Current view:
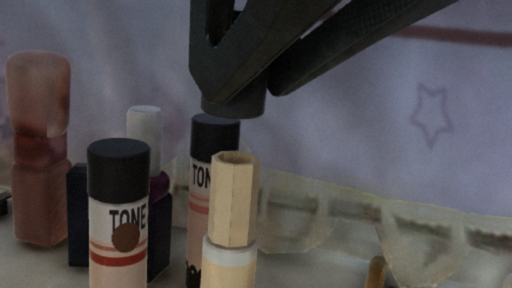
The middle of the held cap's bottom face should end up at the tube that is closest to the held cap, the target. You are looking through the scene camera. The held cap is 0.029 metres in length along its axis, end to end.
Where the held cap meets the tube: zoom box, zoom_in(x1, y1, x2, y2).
zoom_in(100, 0, 350, 250)
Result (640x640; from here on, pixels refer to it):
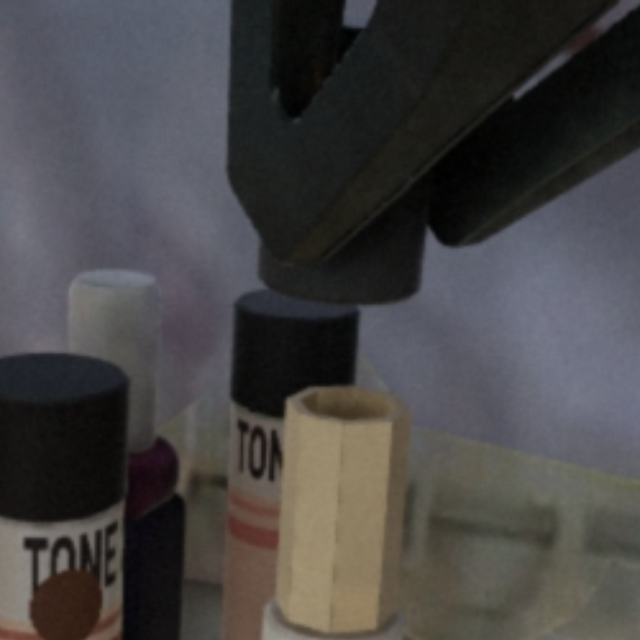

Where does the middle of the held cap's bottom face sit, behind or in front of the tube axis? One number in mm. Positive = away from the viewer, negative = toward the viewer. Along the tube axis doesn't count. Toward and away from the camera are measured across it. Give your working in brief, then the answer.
Bottom at (338, 285), tube at (348, 403)
Gap along the axis ≈ 13.0 mm
Pushed straight on, it lands at (331, 394)
Its miss has a component of 8.2 px away from the viewer
Scale that way ≈ 2.72 px/mm
Offset = 8.2 / 2.72 = 3.0 mm
Final answer: 3.0

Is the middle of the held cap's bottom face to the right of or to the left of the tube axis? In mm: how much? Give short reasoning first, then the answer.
Bottom at (338, 285), tube at (348, 403)
Gap along the axis ≈ 13.0 mm
Pushed straight on, it lands at (331, 394)
Its miss has a component of 17.8 px to the left
Scale that way ≈ 8.73 px/mm
Offset = 17.8 / 8.73 = 2.0 mm
Final answer: 2.0 mm left

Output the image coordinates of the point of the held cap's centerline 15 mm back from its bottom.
(349, 153)

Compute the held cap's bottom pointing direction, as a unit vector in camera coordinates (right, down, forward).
[-0.09, 0.95, 0.29]

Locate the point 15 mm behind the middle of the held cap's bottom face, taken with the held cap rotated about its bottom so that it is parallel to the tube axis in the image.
(347, 153)
